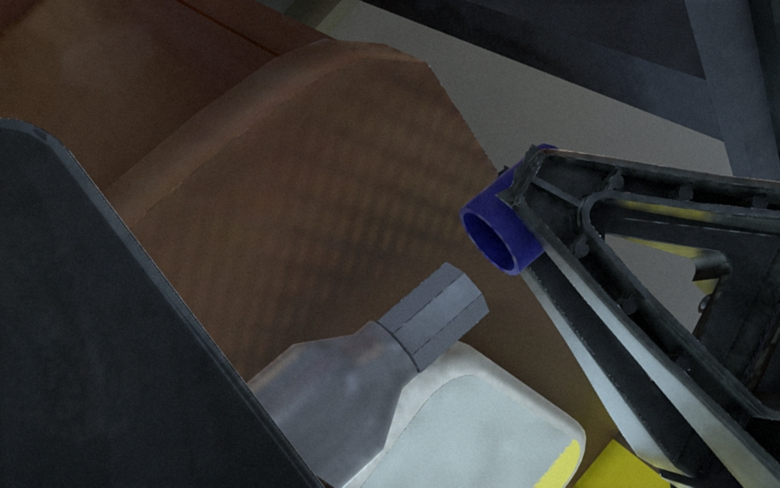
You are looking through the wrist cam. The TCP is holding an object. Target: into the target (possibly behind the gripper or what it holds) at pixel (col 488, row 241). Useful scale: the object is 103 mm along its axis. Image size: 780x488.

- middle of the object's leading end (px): (464, 289)
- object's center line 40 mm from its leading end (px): (309, 425)
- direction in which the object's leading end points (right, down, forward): [0.74, -0.61, 0.28]
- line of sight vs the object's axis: 72°
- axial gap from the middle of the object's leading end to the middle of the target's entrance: 11.2 mm
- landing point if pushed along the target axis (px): (505, 254)
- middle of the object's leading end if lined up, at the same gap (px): (447, 275)

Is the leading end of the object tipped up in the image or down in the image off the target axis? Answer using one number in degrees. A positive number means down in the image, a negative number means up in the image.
-1

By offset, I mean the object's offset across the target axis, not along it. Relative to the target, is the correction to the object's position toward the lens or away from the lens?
Away from the lens

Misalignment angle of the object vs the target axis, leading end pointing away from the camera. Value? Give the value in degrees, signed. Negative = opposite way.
4

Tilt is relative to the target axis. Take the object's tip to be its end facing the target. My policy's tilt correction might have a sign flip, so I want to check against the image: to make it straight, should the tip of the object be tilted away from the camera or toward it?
The tip should be tilted toward the camera.
